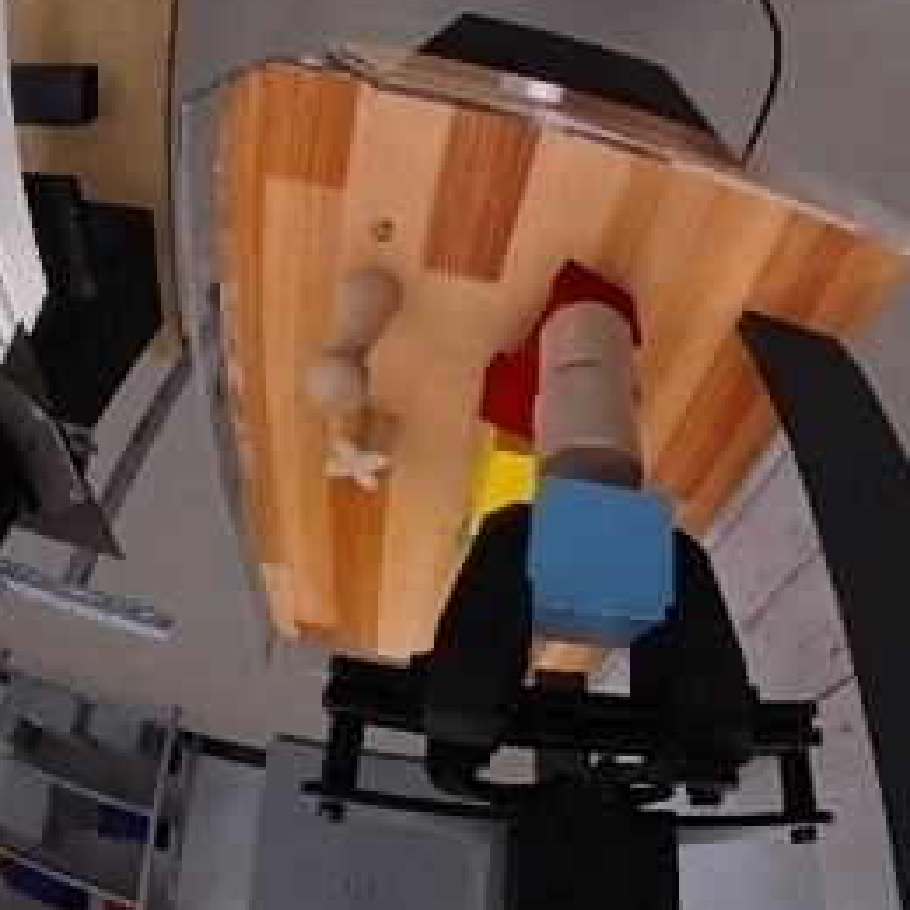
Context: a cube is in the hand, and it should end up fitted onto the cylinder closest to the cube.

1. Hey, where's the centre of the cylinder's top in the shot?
(589, 482)
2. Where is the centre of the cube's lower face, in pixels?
(591, 511)
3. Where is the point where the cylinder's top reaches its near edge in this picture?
(587, 443)
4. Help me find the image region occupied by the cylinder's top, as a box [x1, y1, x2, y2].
[534, 443, 644, 515]
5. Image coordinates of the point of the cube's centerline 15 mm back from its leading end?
(587, 571)
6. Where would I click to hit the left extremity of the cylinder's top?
(534, 485)
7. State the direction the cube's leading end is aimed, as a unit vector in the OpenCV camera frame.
[0.05, -0.83, 0.55]
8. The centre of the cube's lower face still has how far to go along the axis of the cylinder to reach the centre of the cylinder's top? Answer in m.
0.014 m
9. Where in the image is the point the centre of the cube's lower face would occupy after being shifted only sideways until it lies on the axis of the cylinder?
(592, 525)
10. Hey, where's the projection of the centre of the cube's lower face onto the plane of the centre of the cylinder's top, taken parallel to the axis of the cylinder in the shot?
(588, 468)
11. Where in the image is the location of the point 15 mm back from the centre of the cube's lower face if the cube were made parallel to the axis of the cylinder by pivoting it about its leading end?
(595, 565)
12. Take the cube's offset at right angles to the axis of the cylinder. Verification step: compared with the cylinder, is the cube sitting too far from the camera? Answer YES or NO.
NO
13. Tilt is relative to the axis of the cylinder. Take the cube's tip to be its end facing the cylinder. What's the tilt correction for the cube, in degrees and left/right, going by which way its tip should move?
7° left
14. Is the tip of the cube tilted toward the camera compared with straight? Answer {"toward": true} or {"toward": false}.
{"toward": true}
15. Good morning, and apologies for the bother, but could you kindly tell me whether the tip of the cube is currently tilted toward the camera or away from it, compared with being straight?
Toward
